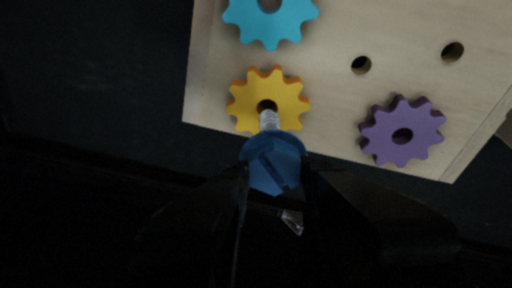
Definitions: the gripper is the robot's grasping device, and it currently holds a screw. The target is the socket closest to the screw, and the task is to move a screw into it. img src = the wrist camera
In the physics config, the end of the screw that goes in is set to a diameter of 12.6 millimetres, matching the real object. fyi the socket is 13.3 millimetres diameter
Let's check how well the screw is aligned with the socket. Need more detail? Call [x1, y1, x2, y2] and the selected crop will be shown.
[220, 70, 320, 170]
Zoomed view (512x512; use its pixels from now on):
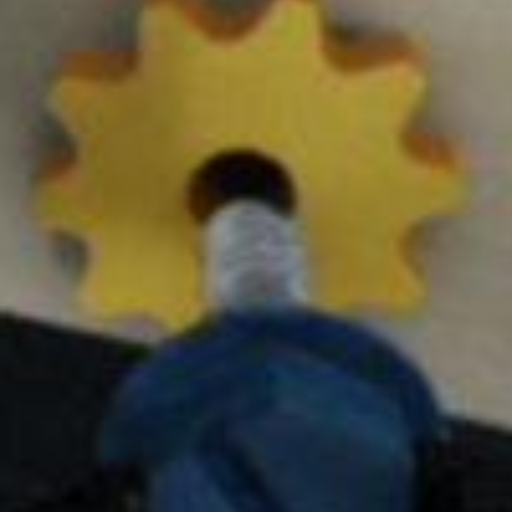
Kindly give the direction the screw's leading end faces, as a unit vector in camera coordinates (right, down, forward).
[-0.01, -0.53, 0.85]
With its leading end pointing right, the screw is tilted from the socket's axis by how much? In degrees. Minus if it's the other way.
-5
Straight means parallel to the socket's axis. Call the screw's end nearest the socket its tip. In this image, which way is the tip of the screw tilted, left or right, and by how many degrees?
Left, 5 degrees
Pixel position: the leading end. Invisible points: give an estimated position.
[243, 240]
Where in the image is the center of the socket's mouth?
[241, 199]
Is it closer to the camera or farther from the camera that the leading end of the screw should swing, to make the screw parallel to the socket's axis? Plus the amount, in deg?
Closer, 3°
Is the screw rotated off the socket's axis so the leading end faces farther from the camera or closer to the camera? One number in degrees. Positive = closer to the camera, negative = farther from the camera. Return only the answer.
-3
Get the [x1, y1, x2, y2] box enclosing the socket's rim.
[187, 149, 295, 246]
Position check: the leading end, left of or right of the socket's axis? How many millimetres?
Right, 0.7 mm
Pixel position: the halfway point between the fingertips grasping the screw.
[275, 481]
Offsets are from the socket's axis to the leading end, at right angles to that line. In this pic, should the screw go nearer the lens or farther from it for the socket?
Nearer
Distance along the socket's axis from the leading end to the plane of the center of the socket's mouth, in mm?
3.6 mm
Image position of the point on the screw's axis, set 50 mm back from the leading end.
[267, 477]
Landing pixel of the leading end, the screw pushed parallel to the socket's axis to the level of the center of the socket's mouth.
[244, 226]
